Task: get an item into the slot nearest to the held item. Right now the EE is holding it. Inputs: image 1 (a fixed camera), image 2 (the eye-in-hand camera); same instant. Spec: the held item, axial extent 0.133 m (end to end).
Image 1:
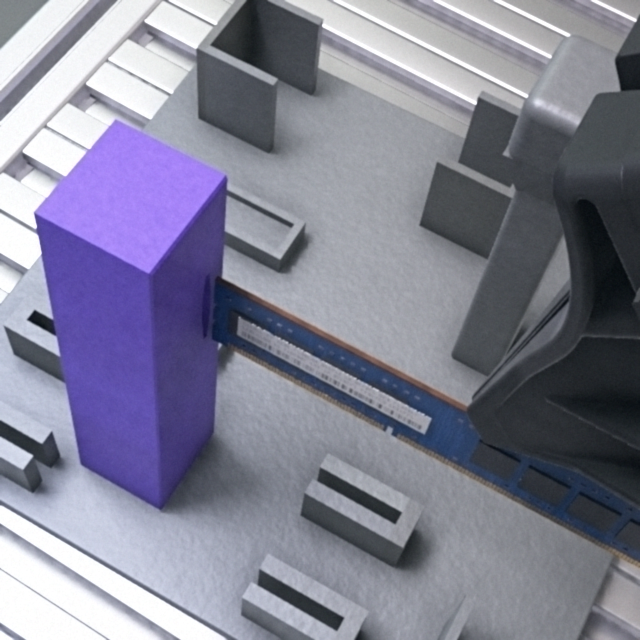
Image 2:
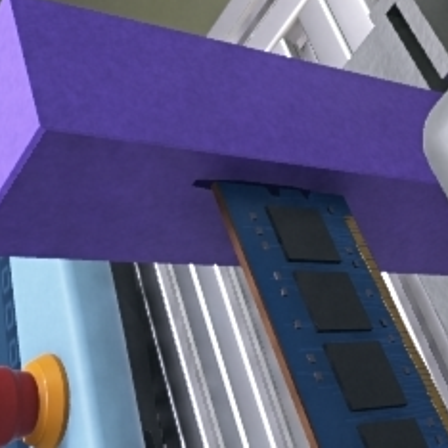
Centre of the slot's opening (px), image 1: [206, 307]
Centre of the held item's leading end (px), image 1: [214, 308]
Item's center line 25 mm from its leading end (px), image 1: [297, 352]
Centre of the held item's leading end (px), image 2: [280, 190]
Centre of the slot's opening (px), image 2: [264, 190]
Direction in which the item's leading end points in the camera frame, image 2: [-0.35, -0.73, 0.59]
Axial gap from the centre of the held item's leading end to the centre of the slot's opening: 1.4 mm
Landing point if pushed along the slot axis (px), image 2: [278, 185]
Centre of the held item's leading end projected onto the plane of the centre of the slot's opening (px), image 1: [209, 306]

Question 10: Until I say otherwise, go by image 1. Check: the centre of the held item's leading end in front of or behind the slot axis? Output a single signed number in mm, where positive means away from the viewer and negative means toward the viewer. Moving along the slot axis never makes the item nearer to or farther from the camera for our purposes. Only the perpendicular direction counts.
+2.6
